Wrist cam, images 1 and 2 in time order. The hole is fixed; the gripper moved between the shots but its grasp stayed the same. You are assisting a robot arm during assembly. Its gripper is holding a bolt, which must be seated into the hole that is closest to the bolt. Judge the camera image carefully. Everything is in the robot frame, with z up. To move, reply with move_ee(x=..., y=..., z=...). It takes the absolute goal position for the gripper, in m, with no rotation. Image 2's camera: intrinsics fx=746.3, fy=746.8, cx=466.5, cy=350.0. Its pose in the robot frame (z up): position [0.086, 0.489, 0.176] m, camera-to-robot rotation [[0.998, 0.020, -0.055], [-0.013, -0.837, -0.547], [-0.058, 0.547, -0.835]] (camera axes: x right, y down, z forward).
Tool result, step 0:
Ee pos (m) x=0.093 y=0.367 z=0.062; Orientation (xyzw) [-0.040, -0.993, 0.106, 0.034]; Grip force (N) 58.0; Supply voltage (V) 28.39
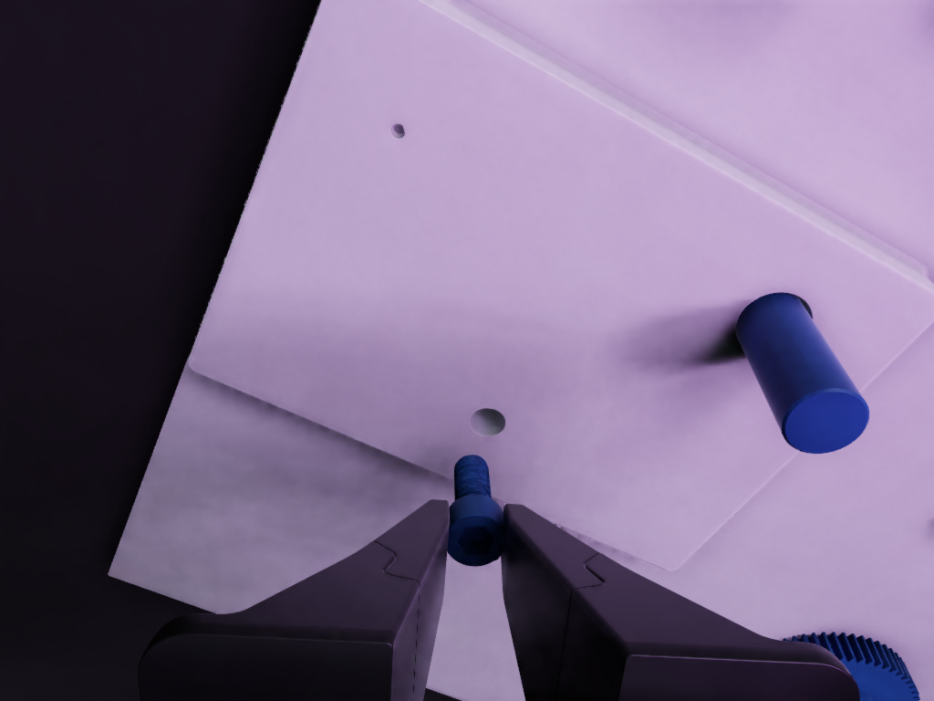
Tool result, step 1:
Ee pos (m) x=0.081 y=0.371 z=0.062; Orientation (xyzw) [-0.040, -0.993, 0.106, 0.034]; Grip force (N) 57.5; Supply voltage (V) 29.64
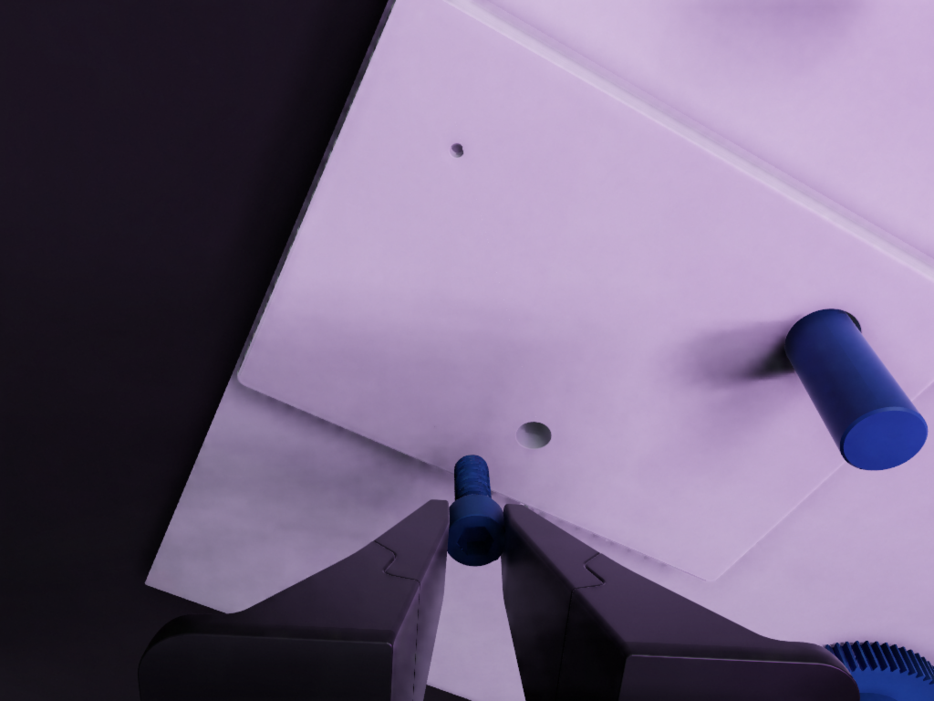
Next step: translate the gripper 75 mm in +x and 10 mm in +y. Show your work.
Now at x=0.081 y=0.371 z=0.062
Move by x=0.075 y=0.010 z=0.000
x: 0.081 + 0.075 = 0.156
y: 0.371 + 0.010 = 0.381
z: 0.062 + 0.000 = 0.062
Final answer: move_ee(x=0.156, y=0.381, z=0.062)

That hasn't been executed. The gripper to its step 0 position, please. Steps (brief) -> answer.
Now at x=0.081 y=0.371 z=0.062
Move by x=0.012 y=-0.004 z=0.000
x: 0.081 + 0.012 = 0.093
y: 0.371 - 0.004 = 0.367
z: 0.062 + 0.000 = 0.062
Final answer: move_ee(x=0.093, y=0.367, z=0.062)
